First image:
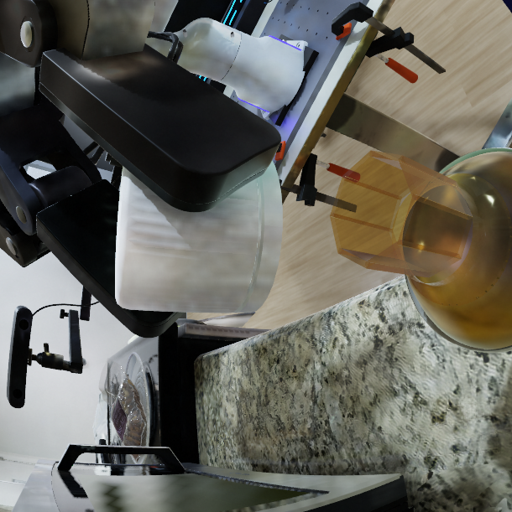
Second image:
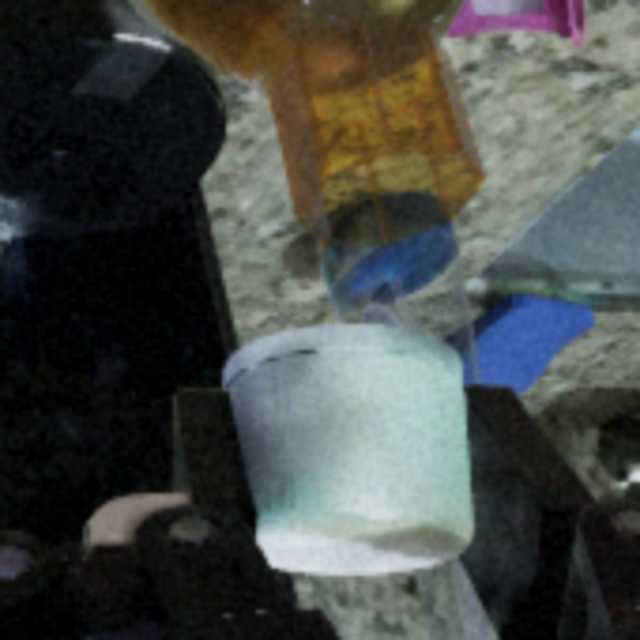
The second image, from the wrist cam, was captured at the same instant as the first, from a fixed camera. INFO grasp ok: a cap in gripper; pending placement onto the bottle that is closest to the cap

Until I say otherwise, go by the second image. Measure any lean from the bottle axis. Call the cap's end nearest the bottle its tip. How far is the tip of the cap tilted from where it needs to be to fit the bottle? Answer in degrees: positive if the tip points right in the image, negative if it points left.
+10°
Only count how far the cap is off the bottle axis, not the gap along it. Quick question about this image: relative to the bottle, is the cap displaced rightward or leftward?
It's displaced leftward.
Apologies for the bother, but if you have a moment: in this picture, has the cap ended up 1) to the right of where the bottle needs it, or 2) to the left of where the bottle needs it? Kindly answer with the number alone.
2
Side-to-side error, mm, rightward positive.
-11.8 mm
